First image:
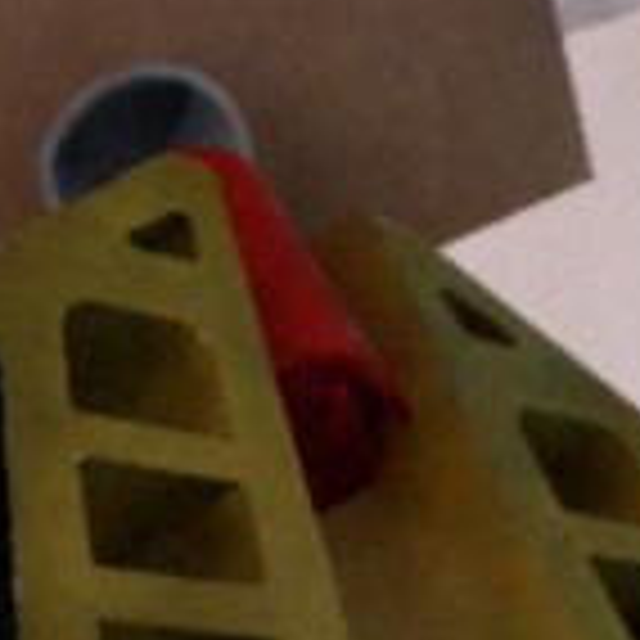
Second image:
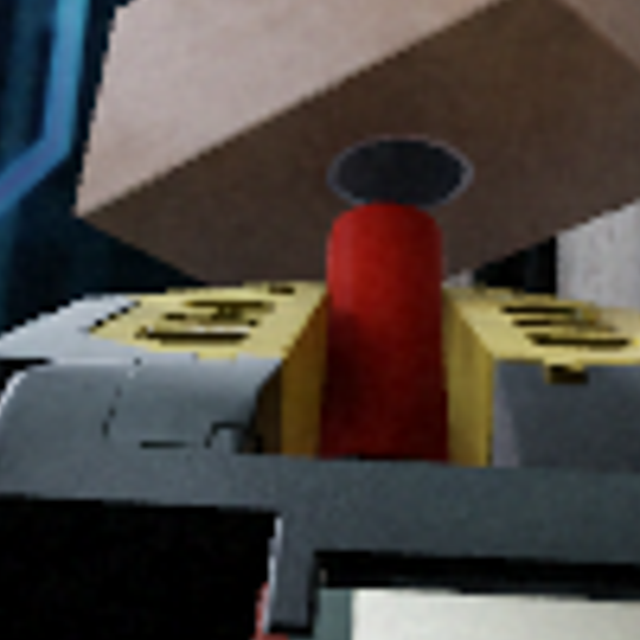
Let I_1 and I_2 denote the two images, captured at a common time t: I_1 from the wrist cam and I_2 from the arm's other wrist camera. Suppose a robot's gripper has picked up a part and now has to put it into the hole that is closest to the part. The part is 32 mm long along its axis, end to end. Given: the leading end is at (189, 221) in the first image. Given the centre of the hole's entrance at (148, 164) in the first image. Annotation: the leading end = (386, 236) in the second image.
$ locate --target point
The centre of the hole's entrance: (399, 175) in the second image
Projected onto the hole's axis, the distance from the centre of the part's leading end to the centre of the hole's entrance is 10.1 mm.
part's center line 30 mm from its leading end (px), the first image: (290, 424)
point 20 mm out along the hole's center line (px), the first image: (203, 252)
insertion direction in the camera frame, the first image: [-0.31, -0.29, 0.91]
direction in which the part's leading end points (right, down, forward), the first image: [-0.30, -0.38, 0.88]
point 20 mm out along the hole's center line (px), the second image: (402, 312)
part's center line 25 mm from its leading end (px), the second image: (383, 422)
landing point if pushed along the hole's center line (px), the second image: (386, 170)
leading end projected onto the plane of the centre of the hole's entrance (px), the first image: (162, 180)
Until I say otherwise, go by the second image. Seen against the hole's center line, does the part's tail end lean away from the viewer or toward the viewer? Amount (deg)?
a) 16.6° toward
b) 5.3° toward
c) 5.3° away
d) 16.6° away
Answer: b
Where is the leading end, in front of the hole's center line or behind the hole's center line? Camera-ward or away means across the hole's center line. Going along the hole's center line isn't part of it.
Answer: in front
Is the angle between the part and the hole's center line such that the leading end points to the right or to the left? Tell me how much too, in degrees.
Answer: right, 1.4°
